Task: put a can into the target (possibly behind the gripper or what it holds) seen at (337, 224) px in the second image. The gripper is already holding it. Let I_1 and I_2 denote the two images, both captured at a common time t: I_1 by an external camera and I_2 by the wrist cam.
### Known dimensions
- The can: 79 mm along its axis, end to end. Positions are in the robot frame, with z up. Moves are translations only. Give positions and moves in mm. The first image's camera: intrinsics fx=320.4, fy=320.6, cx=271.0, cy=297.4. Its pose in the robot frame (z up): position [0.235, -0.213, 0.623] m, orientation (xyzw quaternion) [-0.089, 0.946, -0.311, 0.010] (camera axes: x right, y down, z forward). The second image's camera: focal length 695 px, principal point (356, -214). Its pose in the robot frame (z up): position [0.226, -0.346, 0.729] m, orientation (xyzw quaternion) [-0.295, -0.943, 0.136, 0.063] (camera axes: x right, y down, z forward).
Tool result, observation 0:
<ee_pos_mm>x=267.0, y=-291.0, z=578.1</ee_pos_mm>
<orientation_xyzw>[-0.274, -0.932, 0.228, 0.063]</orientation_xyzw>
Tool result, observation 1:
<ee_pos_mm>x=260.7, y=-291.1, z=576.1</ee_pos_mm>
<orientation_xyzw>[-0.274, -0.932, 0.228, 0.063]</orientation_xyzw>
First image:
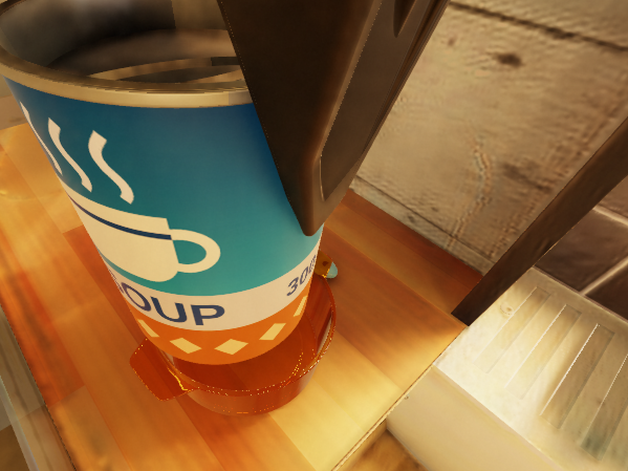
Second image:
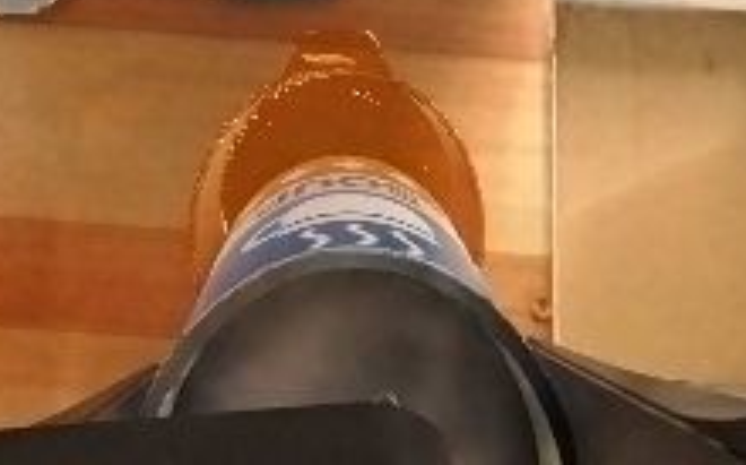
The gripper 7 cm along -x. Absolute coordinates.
x=190.7, y=-291.1, z=576.1
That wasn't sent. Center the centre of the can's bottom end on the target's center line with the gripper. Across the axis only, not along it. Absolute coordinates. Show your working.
Now at x=260.7, y=-291.1, z=576.1
Move by x=-5.3, y=-9.1, z=0.0
x: 260.7 - 5.3 = 255.4
y: -291.1 - 9.1 = -300.2
z: 576.1 + 0.0 = 576.1
Answer: x=255.4, y=-300.2, z=576.1
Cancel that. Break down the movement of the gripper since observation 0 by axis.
x=-6.3, y=-0.1, z=-2.0
